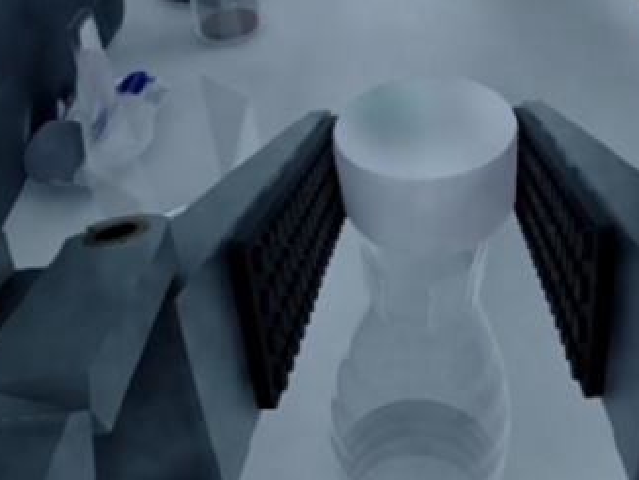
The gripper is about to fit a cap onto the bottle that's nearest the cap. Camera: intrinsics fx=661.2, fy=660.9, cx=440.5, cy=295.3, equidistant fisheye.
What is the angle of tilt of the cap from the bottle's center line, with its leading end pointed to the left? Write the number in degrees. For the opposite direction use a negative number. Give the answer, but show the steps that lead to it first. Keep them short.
Leading end at (429, 199)
10 mm back along its center line: (427, 159)
If it were straight, that would be at (431, 160)
The difference has a component of 4.5 px to the left
At about 5.41 px/mm, that's 4.5 / 5.41 = 0.8 mm
Its rear end leans asin(0.8 / 10) = 5° that way, so its leading end points to the right
So: -5
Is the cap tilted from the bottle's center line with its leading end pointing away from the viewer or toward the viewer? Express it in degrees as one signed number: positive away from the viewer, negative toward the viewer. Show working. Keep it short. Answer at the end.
If it were straight, the cap would be seen about 47° from end-on
It's seen about 49° from end-on
Its rear end leans 49 - 47 = 2° away from the viewer, so its leading end points toward the viewer
So: -2
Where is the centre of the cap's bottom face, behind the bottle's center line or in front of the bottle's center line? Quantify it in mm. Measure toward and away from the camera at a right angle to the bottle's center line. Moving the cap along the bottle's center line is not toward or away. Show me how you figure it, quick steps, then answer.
Leading end at (429, 199), bottle at (424, 240)
Gap along the axis ≈ 16.1 mm
Pushed straight on, it lands at (426, 254)
Its miss has a component of 13.4 px toward the viewer
Scale that way ≈ 3.41 px/mm
Offset = 13.4 / 3.41 = 3.9 mm
So: 3.9 mm in front
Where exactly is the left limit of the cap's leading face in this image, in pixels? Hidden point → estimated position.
(346, 200)
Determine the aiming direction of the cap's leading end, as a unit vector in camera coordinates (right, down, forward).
[0.03, 0.64, 0.76]
